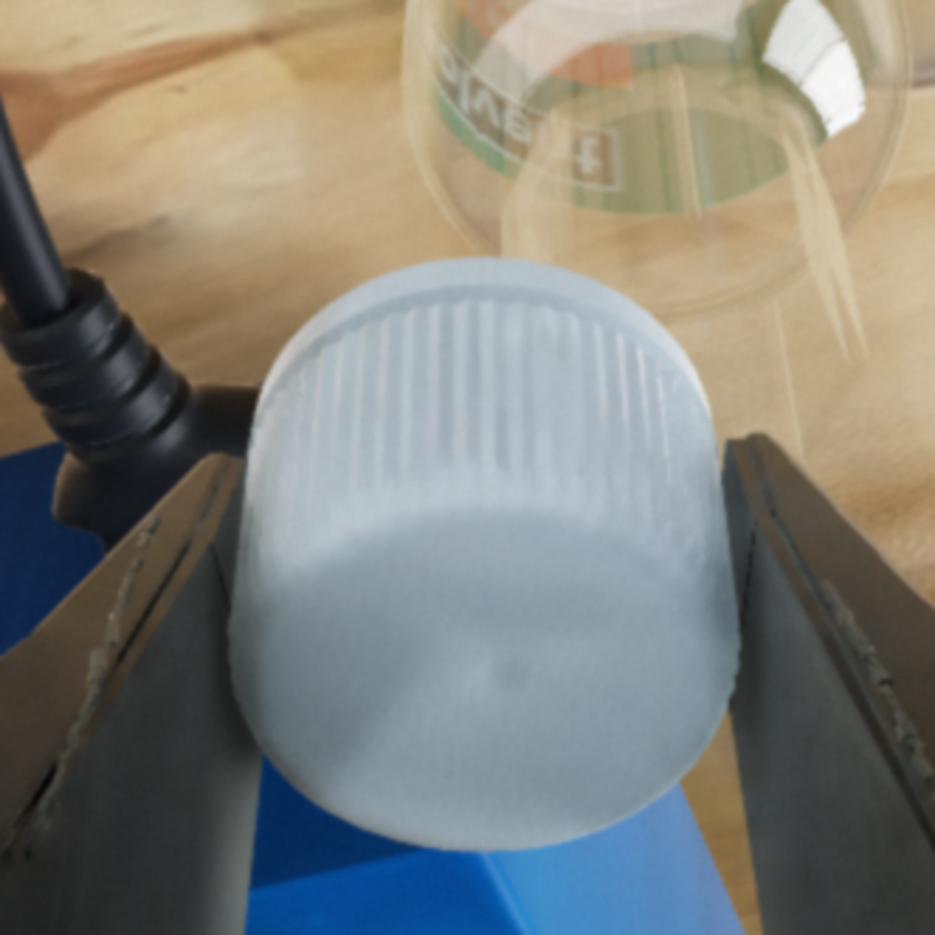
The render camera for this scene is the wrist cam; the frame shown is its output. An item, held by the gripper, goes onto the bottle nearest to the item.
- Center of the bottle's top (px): x=683, y=362
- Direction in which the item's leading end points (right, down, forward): [0.00, -0.58, 0.82]
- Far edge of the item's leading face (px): x=498, y=622
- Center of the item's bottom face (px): x=482, y=450
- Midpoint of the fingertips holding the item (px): x=481, y=425
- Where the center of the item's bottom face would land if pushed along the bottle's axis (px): x=483, y=364
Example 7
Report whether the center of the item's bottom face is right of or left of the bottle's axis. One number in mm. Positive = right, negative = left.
-14
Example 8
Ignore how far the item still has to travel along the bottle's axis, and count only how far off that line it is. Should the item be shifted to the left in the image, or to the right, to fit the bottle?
It should be shifted to the right.
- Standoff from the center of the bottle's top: 10 mm
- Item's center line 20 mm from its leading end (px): x=483, y=648
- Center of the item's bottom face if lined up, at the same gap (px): x=693, y=449
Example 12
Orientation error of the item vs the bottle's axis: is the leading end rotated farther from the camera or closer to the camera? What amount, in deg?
Farther, 1 degree
